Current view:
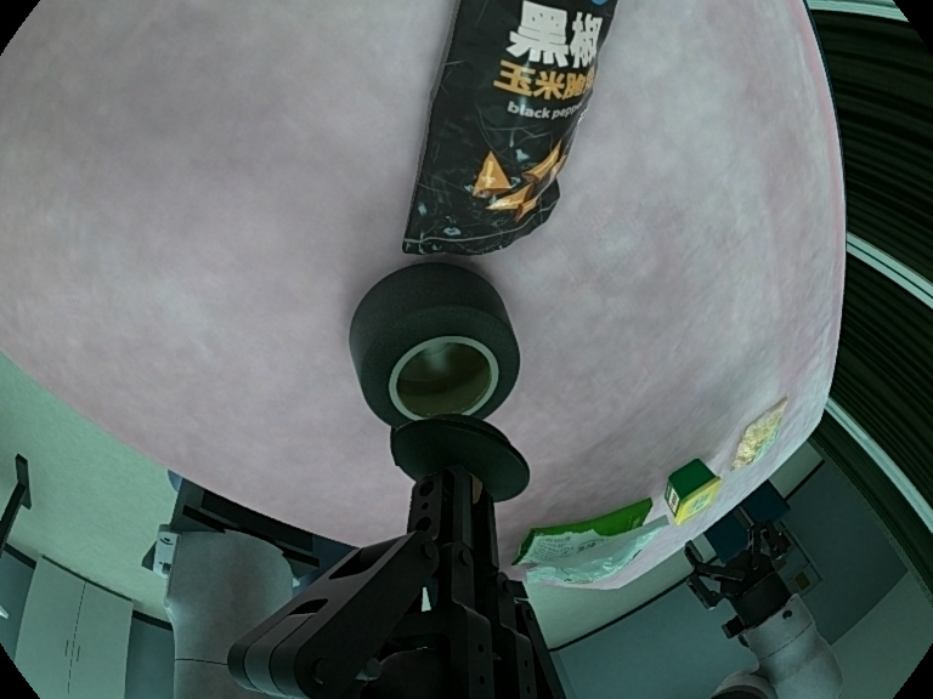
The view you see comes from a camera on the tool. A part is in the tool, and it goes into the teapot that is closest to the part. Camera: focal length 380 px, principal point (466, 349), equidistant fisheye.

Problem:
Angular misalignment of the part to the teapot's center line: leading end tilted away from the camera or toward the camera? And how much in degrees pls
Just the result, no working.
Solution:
Toward, 1 degree
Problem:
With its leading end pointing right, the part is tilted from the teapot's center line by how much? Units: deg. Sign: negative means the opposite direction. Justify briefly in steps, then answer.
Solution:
Leading end at (465, 444)
10 mm back along its center line: (459, 463)
If it were straight, that would be at (471, 461)
The difference has a component of 11.8 px left
At about 2.38 px/mm, that's 11.8 / 2.38 = 5.0 mm
Its tail end leans asin(5.0 / 10) = 30° that way, so its leading end points right
Final answer: 30
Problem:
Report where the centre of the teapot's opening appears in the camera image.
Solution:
(445, 384)
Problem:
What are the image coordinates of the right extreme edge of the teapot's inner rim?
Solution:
(491, 368)
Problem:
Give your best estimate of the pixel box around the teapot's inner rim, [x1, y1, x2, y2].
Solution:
[396, 342, 492, 419]
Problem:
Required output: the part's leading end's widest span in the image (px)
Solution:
96 px
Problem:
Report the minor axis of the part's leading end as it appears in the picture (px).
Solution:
52 px
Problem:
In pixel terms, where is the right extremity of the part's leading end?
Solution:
(512, 448)
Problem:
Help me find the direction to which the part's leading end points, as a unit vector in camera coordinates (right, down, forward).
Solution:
[0.25, -0.64, 0.73]
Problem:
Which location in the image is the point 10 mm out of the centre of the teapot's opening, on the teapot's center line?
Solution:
(449, 396)
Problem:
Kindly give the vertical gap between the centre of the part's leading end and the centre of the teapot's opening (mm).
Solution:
42.2 mm
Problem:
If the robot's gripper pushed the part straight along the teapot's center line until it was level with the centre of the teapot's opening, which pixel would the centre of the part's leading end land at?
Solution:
(445, 384)
